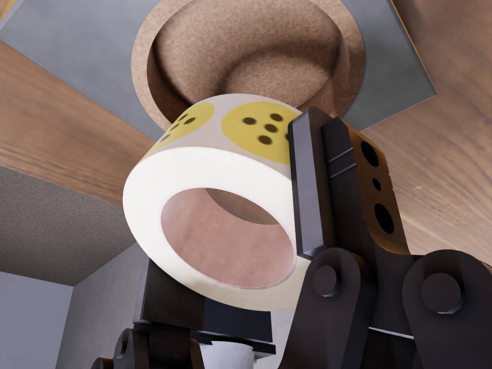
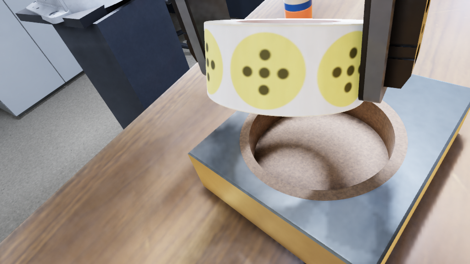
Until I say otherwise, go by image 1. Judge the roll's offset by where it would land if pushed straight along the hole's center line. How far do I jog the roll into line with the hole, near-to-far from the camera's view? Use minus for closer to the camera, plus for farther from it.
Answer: -14.9 mm
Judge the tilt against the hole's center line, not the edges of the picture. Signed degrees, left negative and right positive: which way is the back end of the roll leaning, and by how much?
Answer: -19.2°
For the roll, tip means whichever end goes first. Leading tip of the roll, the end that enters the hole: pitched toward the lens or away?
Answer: Away
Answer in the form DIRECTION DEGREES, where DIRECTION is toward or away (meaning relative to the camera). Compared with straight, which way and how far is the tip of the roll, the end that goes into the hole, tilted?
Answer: away 15.3
